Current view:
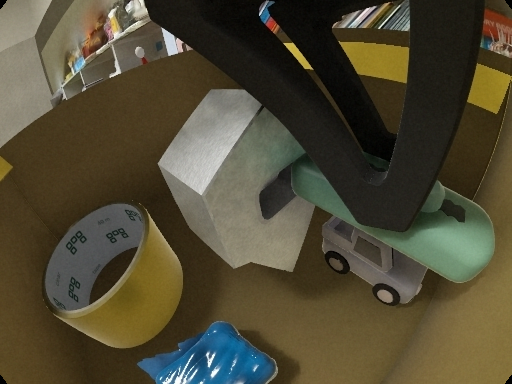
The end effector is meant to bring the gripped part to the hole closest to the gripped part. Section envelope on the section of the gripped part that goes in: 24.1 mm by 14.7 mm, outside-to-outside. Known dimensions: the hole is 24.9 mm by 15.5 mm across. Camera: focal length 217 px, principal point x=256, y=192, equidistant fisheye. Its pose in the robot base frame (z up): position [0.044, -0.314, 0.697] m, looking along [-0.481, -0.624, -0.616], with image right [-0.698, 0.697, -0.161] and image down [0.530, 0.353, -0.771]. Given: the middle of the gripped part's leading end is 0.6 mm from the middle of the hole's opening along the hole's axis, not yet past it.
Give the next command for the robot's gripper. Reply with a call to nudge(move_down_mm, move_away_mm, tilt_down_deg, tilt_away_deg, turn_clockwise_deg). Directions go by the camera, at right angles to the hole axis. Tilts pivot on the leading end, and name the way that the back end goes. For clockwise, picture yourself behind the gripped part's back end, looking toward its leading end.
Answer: nudge(10.7, -5.9, -3, -2, 0)
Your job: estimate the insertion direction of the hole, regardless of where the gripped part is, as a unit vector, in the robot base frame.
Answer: [0.00, -1.00, 0.00]
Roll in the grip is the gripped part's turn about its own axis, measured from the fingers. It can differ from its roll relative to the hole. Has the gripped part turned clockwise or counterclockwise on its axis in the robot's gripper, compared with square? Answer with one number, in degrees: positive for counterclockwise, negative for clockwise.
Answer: 2
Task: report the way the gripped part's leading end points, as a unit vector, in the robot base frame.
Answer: [-0.01, -1.00, 0.06]
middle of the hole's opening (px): x=285, y=187
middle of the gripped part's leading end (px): x=305, y=162
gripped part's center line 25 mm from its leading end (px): x=368, y=190
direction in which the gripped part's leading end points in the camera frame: [-0.70, -0.40, 0.59]
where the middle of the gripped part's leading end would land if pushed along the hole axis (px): x=304, y=162
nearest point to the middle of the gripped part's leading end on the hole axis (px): x=286, y=188
